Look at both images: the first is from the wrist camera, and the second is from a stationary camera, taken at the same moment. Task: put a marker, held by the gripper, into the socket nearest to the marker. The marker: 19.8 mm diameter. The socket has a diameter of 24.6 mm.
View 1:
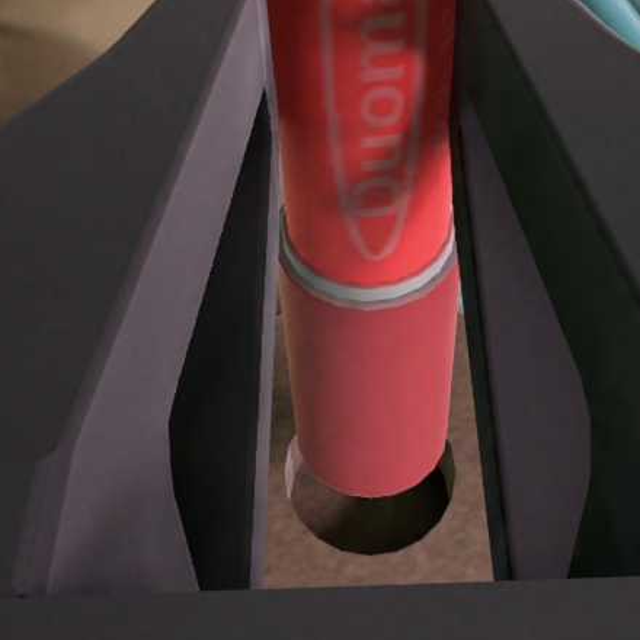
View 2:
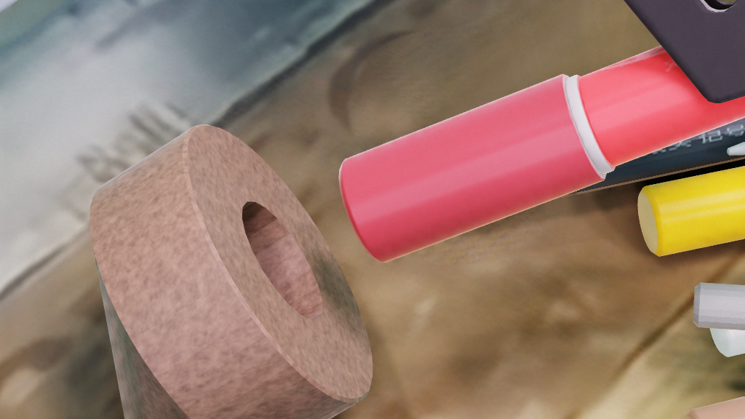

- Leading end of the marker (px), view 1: (371, 433)
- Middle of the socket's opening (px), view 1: (370, 471)
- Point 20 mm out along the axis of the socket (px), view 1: (371, 426)
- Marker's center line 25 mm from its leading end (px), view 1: (369, 329)
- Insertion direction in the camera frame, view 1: [-0.02, 0.38, 0.92]
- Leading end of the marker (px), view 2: (360, 212)
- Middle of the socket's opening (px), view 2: (282, 260)
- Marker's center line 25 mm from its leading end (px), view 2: (487, 163)
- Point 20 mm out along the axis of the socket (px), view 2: (372, 204)
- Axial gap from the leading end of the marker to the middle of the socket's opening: 17.2 mm
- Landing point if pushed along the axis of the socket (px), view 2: (282, 260)
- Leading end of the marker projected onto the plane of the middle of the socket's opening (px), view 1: (370, 470)

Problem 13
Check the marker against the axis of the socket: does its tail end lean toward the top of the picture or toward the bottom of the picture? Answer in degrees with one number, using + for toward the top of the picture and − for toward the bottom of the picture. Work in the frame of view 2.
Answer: -10

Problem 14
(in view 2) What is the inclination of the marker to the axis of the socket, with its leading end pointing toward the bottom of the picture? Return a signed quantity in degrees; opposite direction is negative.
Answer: -10

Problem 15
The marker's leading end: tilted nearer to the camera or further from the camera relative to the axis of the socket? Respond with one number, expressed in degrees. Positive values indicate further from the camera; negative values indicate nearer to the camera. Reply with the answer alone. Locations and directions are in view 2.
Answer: -1

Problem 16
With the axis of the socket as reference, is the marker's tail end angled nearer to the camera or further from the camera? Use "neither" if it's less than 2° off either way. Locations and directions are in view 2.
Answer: neither

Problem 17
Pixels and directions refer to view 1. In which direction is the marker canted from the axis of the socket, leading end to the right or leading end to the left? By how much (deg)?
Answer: Right, 1°

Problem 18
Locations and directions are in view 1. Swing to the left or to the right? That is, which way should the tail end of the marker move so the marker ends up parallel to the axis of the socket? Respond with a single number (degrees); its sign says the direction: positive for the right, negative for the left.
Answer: 1

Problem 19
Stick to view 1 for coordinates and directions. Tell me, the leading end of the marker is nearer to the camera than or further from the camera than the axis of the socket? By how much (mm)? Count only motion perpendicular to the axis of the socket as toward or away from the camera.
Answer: Further, 0.1 mm
